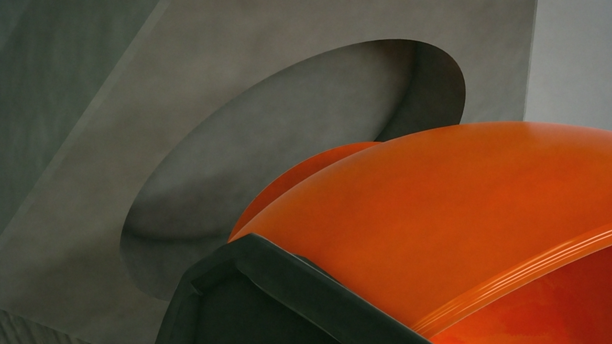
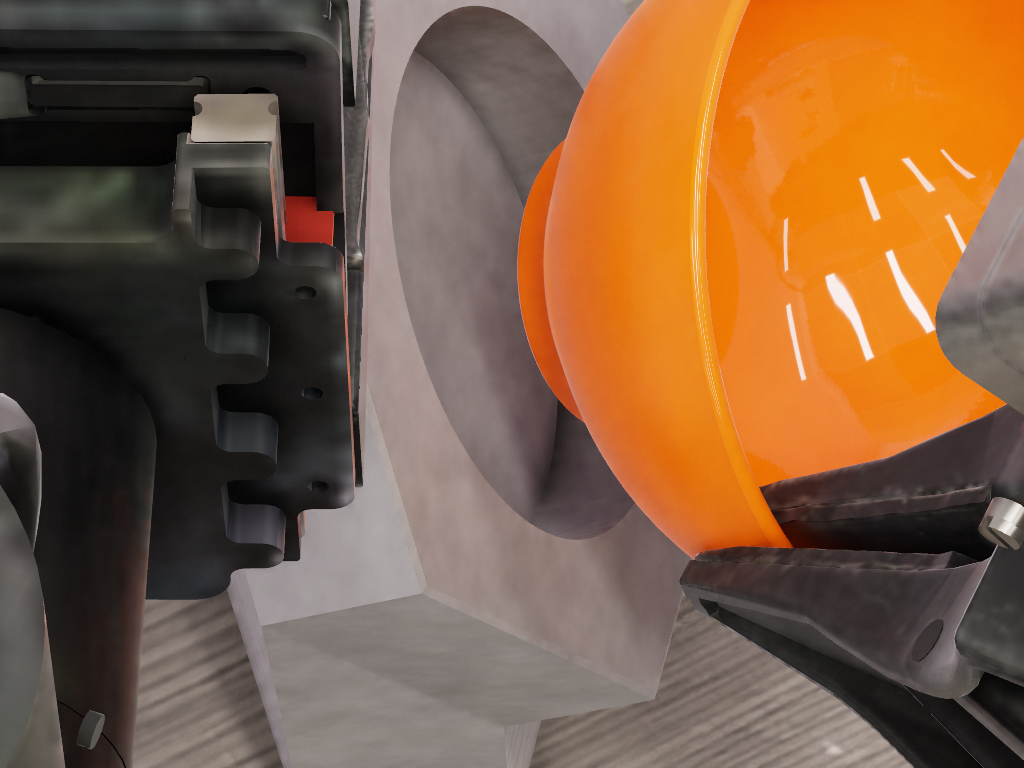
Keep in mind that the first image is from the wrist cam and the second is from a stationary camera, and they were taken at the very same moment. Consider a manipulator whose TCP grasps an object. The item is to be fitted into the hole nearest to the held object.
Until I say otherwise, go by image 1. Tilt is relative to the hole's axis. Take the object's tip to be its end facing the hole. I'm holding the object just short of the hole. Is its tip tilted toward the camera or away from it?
Away from the camera.
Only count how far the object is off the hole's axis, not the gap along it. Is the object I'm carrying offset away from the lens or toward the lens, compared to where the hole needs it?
It's offset toward the lens.
